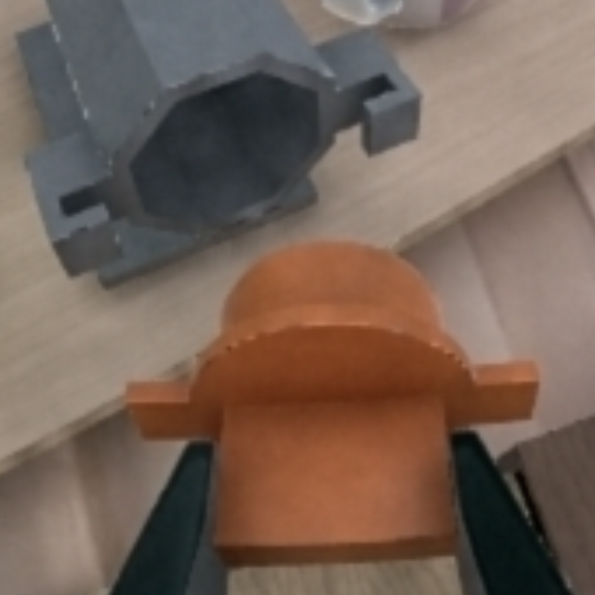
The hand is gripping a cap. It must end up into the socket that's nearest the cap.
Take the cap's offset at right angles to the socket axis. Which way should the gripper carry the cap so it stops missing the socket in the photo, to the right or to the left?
It should carry it to the left.

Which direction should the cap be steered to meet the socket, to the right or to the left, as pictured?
It should be steered to the left.

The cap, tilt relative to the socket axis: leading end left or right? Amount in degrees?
right, 21°

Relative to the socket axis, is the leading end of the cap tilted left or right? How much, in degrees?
right, 21°

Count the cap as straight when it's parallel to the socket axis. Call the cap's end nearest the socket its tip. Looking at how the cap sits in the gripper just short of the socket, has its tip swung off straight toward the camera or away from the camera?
Its tip has swung 20° away from the camera.

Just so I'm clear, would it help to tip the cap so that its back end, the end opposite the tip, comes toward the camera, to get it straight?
No

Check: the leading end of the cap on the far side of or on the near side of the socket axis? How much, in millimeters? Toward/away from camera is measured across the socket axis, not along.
far side, 1 mm
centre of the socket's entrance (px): [229, 154]
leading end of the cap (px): [330, 312]
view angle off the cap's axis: 49°

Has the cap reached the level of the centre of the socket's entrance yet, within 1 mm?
no
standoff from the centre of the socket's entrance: 41 mm
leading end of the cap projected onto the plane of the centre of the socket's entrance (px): [240, 151]
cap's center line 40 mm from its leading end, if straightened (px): [446, 508]
